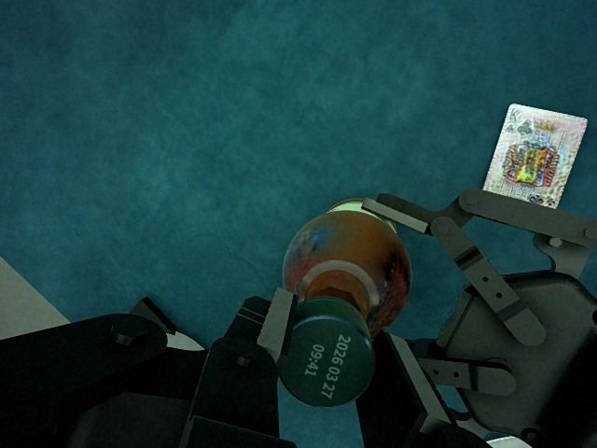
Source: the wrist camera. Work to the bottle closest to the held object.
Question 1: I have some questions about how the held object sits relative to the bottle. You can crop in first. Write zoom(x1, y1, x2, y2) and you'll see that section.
zoom(210, 260, 390, 440)
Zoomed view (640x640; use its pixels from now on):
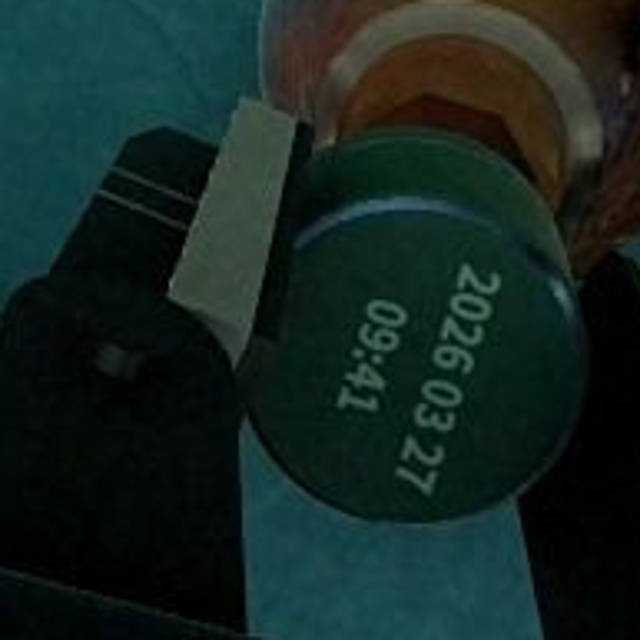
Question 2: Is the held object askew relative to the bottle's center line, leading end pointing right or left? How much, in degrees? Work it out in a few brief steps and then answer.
Leading end at (407, 277)
10 mm back along its center line: (408, 332)
If it were straight, that would be at (391, 331)
The difference has a component of 16.4 px right
At about 12.28 px/mm, that's 16.4 / 12.28 = 1.3 mm
Its tail end leans asin(1.3 / 10) = 7° that way, so its leading end points left
Final answer: 7° left
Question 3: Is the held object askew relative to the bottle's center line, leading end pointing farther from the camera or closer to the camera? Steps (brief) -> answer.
Leading end at (407, 277)
10 mm back along its center line: (408, 332)
If it were straight, that would be at (391, 331)
The difference has a component of 4.2 px closer to the camera
At about 11.25 px/mm, that's 4.2 / 11.25 = 0.4 mm
Its tail end leans asin(0.4 / 10) = 2° that way, so its leading end points farther from the camera
Final answer: farther
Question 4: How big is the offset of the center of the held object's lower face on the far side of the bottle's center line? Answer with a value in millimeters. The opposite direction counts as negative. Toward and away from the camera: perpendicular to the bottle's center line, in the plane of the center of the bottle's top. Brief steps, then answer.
Leading end at (407, 277), bottle at (438, 190)
Gap along the axis ≈ 12.4 mm
Pushed straight on, it lands at (423, 222)
Its miss has a component of 35.1 px farther from the camera
Scale that way ≈ 9.41 px/mm
Offset = 35.1 / 9.41 = 3.7 mm
Final answer: +3.7
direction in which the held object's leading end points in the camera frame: [0.07, -0.11, 0.99]
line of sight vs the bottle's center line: 22°
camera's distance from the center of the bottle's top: 12.4 cm
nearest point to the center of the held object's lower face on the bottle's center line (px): (424, 242)
